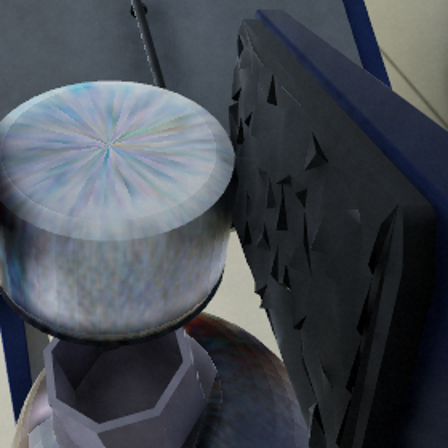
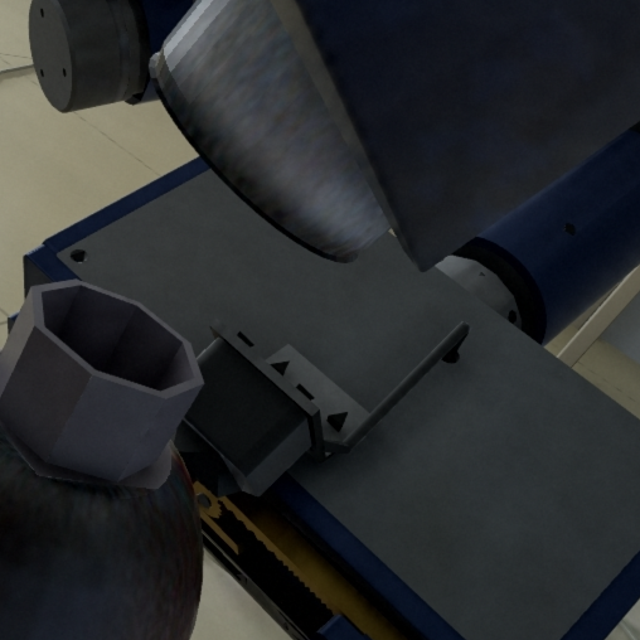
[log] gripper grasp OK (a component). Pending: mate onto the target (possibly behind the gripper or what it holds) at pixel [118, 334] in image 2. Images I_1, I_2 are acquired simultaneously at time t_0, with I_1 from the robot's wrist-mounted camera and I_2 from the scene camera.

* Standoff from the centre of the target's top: 30.6 mm

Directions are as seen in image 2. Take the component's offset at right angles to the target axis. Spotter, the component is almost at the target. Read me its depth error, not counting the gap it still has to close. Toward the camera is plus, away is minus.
+5.2 mm

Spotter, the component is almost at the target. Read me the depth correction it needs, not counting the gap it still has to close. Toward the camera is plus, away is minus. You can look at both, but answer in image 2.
-5.2 mm
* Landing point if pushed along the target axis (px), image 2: [139, 365]
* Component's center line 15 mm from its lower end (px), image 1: [108, 165]

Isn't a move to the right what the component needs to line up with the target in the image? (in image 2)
No

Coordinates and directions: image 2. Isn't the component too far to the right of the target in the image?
Yes
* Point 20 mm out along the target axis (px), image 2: [188, 205]
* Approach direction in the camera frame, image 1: [0.23, 0.72, 0.66]

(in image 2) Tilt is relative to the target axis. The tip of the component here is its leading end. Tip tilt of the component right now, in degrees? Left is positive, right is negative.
+14°
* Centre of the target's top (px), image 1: [114, 355]
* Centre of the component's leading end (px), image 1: [108, 248]
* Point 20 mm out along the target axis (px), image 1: [83, 287]
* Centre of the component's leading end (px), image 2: [259, 155]

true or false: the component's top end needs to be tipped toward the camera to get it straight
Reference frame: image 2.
false

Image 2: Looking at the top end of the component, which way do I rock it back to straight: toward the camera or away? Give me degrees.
Away from the camera, 4°
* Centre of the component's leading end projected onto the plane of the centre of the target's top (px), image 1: [152, 361]
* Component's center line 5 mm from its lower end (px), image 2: [291, 121]
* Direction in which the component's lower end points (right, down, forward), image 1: [0.00, 0.78, 0.62]

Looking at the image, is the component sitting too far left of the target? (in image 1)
No

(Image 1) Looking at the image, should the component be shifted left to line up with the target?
Yes
